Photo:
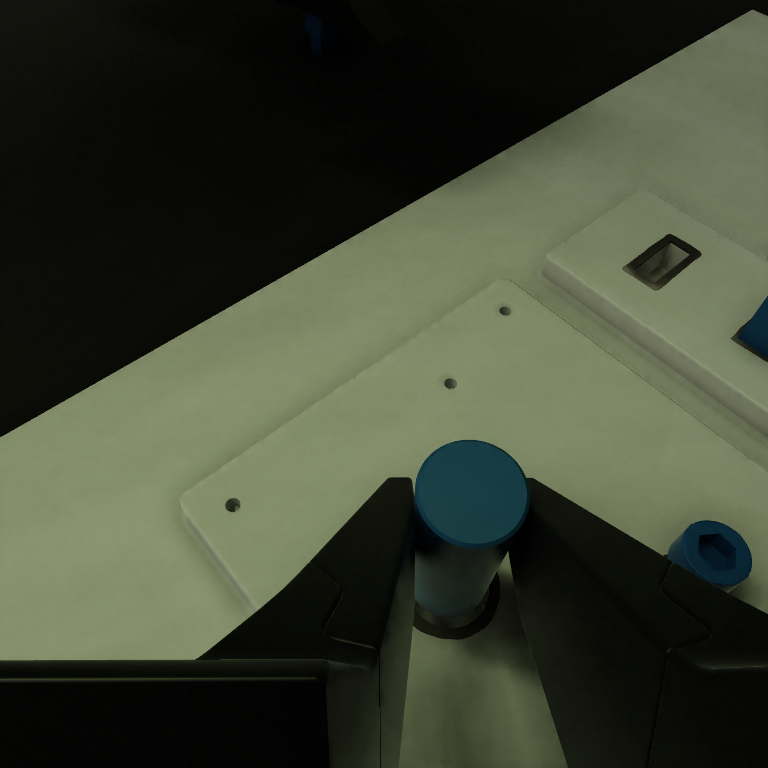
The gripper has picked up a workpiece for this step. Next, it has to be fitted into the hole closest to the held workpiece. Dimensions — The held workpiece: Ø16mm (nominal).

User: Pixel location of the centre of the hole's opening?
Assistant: (448, 586)

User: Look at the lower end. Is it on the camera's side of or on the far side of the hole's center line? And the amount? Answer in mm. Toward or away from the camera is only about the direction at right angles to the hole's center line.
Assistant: far side, 0.1 mm

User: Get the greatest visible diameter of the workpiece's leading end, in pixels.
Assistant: 81 px

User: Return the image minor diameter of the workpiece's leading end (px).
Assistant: 77 px

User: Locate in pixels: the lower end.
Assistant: (447, 577)

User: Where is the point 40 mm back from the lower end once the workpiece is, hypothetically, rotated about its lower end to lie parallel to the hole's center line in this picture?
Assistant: (472, 489)

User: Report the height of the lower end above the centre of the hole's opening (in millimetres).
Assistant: 4.6 mm

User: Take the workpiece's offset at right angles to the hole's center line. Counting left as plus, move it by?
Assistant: -0.6 mm

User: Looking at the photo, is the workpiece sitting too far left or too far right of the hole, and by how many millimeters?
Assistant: Too far left, 0.6 mm

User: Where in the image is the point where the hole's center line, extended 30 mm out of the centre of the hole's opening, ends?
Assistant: (464, 528)

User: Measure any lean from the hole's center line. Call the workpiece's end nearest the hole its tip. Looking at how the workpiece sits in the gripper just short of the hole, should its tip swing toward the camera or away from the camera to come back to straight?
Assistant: Its tip should swing 6° toward the camera.

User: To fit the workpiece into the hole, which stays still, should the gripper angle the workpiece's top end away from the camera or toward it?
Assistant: Angle the top end 6 degrees away from the camera.

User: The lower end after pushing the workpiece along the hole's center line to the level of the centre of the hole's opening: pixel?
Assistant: (445, 584)

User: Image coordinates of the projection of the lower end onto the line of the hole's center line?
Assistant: (450, 578)

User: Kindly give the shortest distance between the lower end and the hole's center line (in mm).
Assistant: 0.7 mm
